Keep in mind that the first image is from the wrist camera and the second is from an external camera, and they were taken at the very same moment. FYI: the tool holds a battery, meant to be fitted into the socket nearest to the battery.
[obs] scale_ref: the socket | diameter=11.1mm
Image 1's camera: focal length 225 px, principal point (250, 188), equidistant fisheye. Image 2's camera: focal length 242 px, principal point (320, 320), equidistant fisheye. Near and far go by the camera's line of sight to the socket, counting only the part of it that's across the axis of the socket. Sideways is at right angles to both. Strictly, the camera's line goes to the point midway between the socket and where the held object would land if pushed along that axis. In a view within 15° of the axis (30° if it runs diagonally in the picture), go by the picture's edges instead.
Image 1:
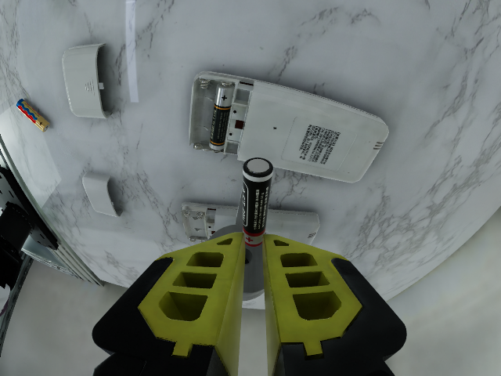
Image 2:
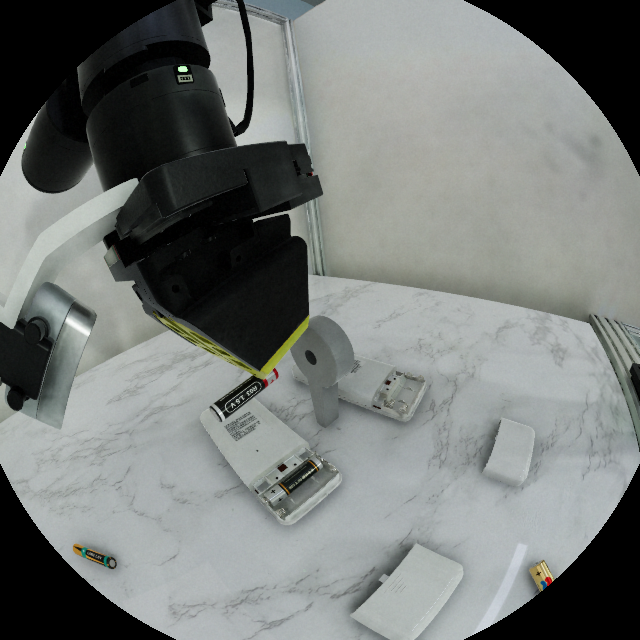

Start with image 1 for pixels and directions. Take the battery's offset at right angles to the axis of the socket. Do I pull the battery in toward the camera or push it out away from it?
Push it out away from the camera, 5.8 mm.
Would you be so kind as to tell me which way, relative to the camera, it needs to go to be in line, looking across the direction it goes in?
Away from the camera
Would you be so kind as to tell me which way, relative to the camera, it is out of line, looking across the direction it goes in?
Toward the camera
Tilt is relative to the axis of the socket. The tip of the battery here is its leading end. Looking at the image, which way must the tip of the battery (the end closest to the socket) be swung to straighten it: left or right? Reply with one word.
left
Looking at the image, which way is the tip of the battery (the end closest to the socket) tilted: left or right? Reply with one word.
right
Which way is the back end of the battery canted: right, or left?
It's canted left.
